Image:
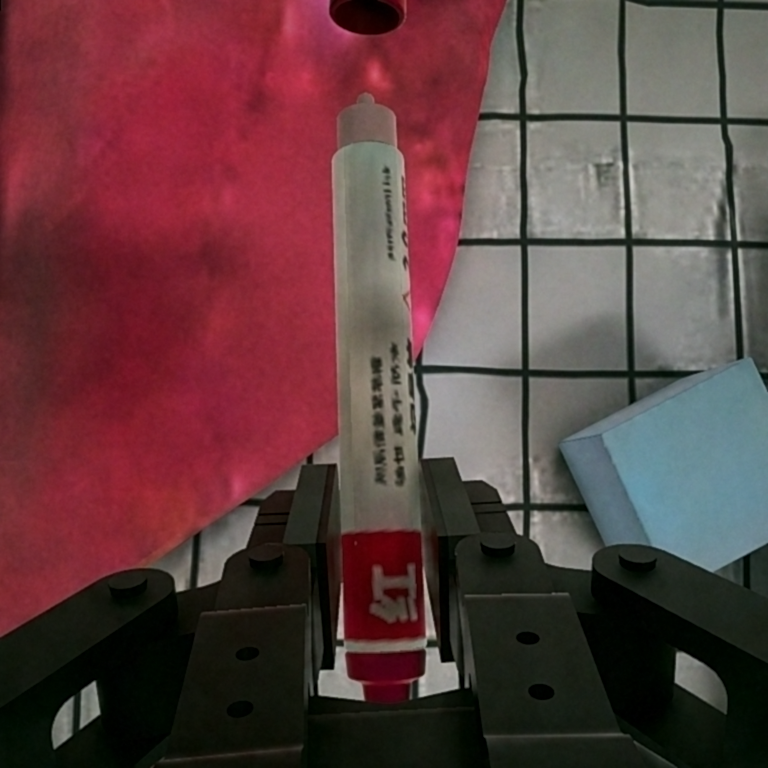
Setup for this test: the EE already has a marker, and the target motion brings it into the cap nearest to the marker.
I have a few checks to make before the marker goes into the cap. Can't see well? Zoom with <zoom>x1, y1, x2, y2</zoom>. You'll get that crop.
<zoom>170, 0, 520, 350</zoom>
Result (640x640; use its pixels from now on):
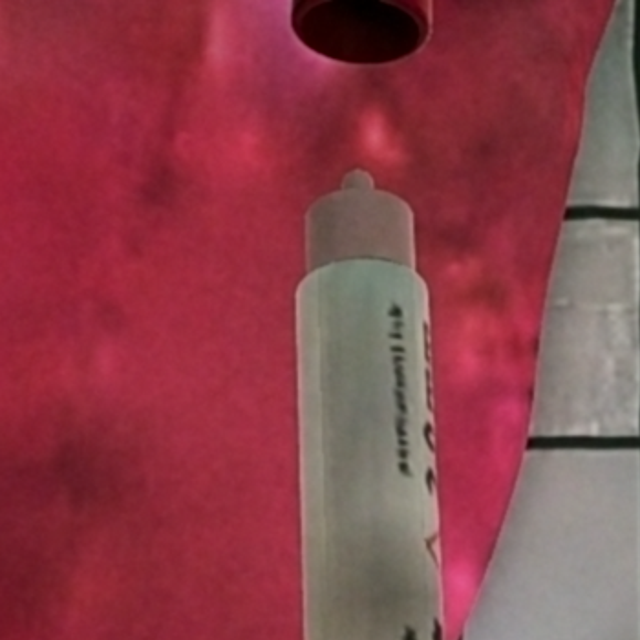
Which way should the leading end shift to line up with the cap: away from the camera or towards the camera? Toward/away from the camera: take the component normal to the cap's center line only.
towards
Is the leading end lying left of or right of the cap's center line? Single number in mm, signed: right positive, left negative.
+1
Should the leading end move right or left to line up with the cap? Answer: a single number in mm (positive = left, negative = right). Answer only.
+1
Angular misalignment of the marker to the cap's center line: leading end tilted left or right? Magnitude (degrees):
left, 5°
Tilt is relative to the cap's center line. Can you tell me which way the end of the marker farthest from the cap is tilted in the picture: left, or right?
Right
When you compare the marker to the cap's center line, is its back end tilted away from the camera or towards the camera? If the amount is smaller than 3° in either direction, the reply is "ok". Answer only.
towards
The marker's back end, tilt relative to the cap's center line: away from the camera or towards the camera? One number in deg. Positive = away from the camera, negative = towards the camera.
-8
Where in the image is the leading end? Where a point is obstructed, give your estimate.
(357, 172)
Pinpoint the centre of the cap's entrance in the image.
(360, 31)
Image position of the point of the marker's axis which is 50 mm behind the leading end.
(372, 579)
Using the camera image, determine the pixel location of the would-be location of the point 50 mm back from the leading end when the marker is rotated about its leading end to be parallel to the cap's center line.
(334, 594)
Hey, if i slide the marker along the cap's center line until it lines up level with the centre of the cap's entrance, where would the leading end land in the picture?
(364, 41)
